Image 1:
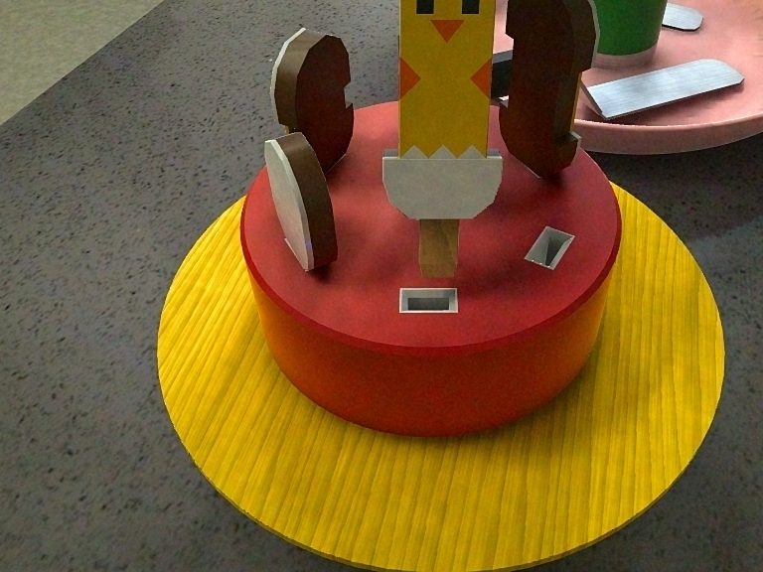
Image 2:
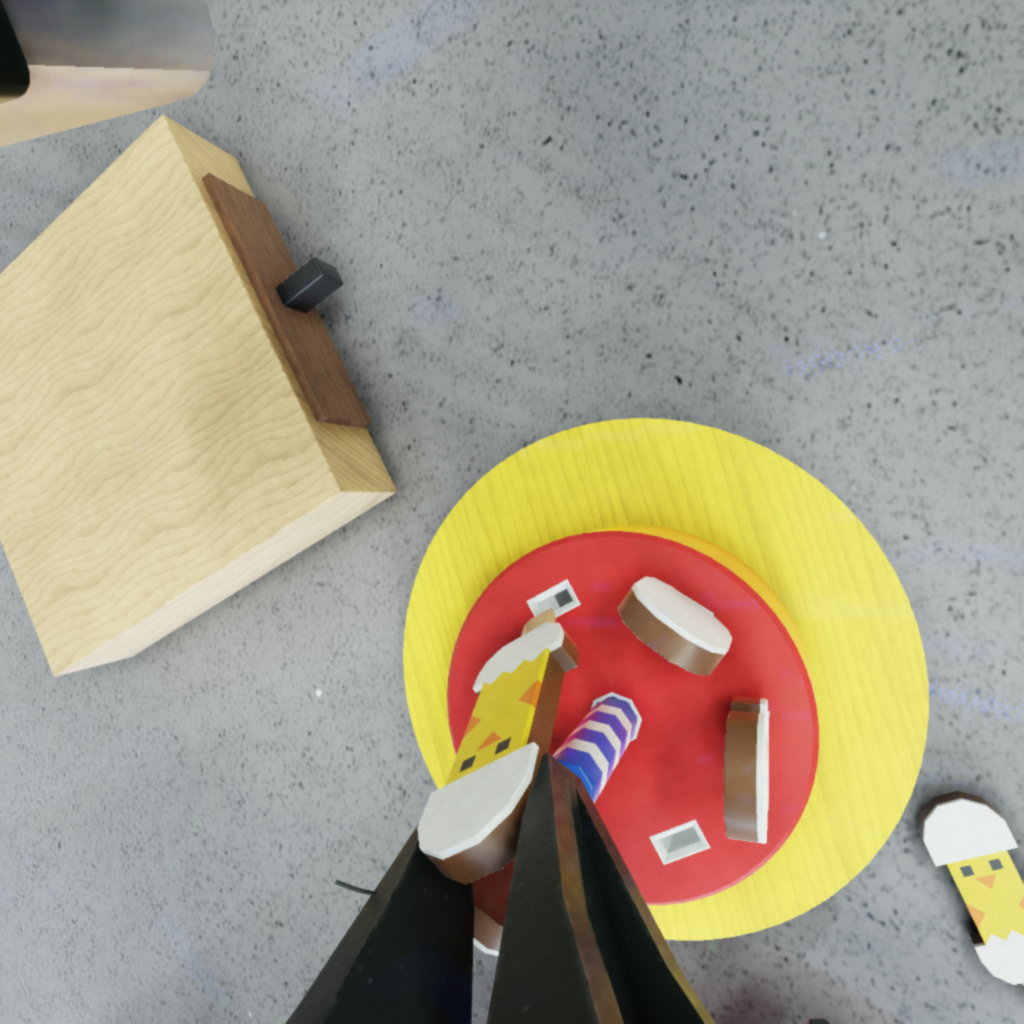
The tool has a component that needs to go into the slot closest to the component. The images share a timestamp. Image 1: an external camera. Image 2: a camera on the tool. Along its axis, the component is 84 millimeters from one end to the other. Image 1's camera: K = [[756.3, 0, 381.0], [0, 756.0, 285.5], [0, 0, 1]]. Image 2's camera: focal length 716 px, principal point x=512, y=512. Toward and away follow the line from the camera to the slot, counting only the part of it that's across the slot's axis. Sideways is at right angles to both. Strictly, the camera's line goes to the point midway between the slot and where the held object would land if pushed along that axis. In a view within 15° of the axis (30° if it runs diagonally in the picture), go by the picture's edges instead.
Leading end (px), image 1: x=437, y=276
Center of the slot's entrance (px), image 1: x=428, y=300
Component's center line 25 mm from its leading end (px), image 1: x=440, y=175
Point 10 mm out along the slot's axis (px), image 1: x=428, y=271
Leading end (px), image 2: x=542, y=615
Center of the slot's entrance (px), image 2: x=553, y=602
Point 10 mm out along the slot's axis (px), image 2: x=542, y=608
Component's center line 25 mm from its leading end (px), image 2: x=527, y=665
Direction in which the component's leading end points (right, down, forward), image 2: [0.18, -0.36, 0.91]
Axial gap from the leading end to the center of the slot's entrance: 7 mm
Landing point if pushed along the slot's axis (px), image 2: x=549, y=611
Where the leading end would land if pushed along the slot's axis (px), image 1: x=437, y=295
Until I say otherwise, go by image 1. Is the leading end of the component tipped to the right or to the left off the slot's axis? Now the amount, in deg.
Left, 1°
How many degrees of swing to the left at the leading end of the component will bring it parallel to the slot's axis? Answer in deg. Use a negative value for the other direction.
-1
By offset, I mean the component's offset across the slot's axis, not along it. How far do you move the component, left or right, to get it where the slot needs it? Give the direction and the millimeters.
2 mm left
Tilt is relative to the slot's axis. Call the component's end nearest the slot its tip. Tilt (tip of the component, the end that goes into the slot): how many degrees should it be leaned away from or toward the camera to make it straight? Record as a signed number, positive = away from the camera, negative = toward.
22°
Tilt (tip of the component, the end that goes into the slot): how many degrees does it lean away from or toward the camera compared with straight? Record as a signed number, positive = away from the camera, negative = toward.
-22°
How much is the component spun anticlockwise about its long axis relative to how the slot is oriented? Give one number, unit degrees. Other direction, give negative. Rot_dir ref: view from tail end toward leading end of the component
2
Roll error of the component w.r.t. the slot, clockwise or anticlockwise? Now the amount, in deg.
Anticlockwise, 2°
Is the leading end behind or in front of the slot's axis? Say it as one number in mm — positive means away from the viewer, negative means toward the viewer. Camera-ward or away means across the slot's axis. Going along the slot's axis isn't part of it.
2
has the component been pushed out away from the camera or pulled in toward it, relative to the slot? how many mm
pushed out away from the camera, 2 mm
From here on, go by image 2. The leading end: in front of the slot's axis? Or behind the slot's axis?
Behind
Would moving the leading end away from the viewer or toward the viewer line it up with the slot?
Toward
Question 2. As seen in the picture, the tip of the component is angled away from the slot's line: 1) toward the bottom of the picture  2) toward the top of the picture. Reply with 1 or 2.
2
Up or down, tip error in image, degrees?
Up 22°
